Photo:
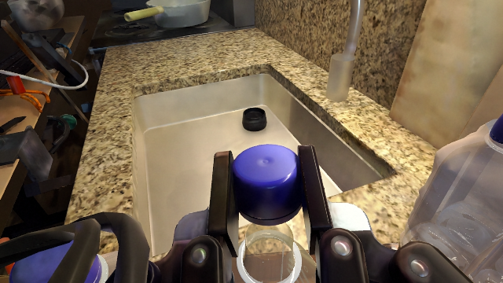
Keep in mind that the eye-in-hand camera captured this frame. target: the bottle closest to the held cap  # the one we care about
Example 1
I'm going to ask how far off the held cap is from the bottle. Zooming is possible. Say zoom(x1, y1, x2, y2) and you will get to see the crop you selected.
zoom(200, 143, 340, 283)
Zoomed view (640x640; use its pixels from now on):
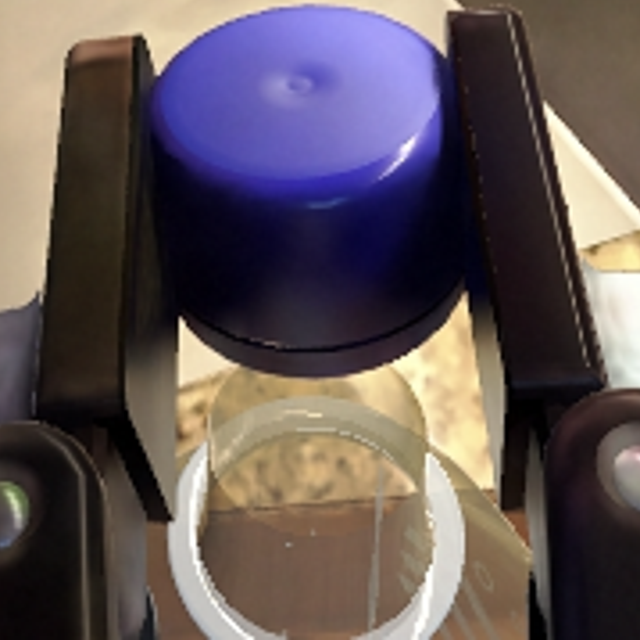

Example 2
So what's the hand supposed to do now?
Swing the held cap's back end 4° right and 4° to the near side, pivoting on its leading end. Shift the held cap 6 mm to the near side. Then push it straight on.

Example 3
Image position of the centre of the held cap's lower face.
(316,261)

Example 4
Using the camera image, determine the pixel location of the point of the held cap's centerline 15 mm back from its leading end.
(305,143)

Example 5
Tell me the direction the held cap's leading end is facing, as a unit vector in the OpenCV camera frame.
[0.10, 0.84, 0.54]

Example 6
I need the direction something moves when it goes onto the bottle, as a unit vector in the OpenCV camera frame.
[0.04, 0.80, 0.60]

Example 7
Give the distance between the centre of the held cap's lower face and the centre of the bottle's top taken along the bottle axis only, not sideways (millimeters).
19

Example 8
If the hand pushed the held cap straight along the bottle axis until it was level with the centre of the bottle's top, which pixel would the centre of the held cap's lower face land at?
(316,382)

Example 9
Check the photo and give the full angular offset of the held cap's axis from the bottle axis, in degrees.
5
